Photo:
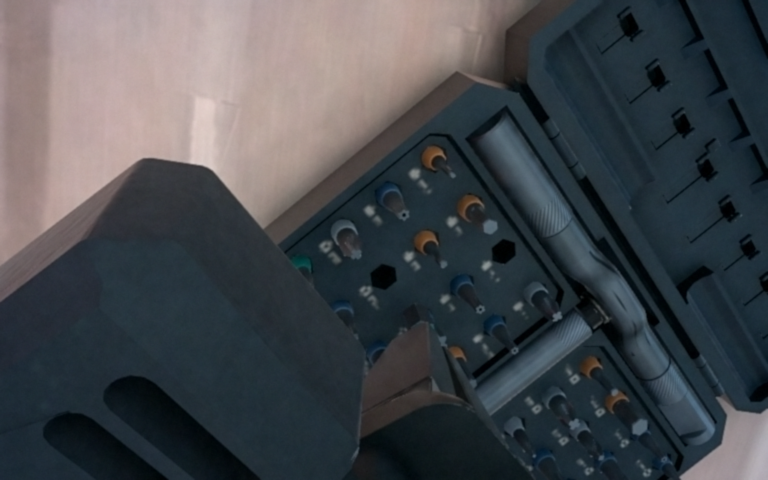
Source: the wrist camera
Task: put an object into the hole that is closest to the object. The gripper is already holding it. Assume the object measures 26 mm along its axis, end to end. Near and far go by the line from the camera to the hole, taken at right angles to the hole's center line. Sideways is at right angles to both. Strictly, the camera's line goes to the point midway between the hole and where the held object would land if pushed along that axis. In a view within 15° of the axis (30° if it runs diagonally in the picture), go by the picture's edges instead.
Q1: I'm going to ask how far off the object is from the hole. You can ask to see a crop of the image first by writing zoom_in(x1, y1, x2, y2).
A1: zoom_in(350, 200, 480, 330)
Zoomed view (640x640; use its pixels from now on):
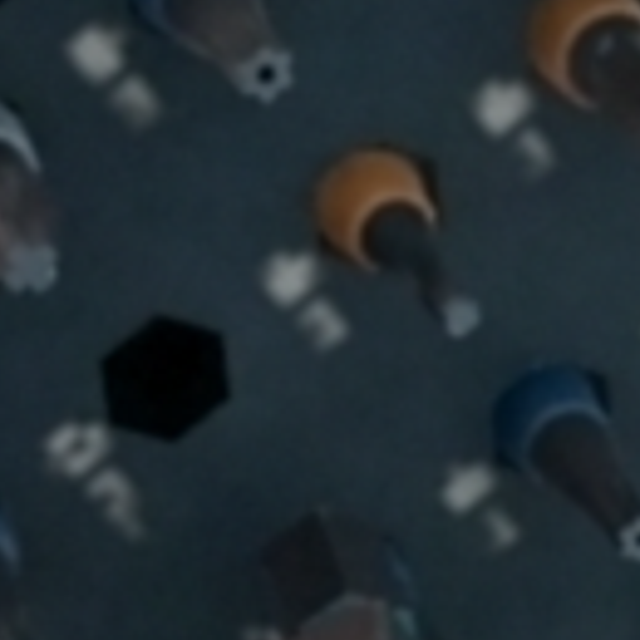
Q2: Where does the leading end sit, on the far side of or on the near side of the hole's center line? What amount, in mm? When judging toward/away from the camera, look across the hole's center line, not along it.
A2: 8 mm to the far side
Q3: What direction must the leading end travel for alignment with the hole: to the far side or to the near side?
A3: Near side
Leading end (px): (320, 560)
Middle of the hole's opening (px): (165, 378)
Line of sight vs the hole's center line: 29 degrees
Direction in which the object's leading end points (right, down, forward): [-0.15, -0.42, 0.89]
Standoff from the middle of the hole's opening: 11 mm
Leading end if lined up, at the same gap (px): (218, 464)
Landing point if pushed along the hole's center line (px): (264, 471)
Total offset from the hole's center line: 9 mm
